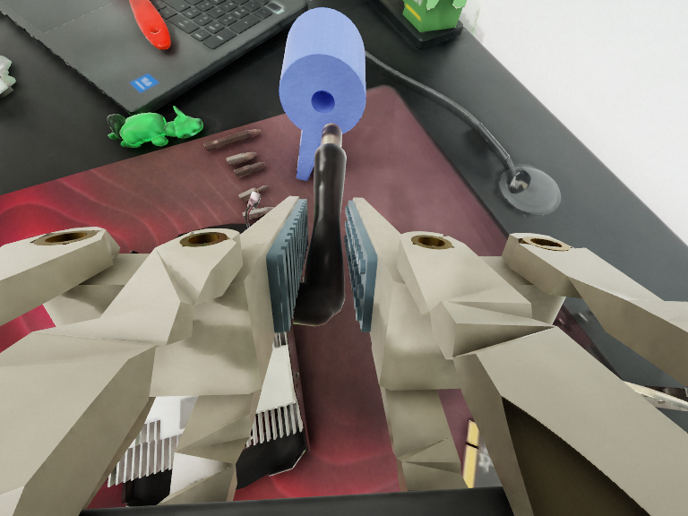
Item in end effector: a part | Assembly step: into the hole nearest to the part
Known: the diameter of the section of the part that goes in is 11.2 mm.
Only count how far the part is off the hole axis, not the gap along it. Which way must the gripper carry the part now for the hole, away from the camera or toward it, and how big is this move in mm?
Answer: Away from the camera, 2 mm.
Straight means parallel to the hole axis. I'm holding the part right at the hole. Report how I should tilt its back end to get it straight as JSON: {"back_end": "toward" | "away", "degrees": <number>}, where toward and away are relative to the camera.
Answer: {"back_end": "away", "degrees": 10.4}
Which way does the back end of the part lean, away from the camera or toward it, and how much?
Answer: Toward the camera, 10.4 degrees.
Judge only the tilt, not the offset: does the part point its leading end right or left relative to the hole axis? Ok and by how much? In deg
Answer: right, 1.1°
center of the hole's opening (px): (323, 102)
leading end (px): (331, 131)
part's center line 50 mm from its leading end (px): (327, 195)
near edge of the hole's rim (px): (323, 90)
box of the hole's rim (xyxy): [311, 90, 334, 113]
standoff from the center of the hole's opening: 24 mm
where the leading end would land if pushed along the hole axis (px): (333, 100)
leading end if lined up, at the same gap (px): (321, 132)
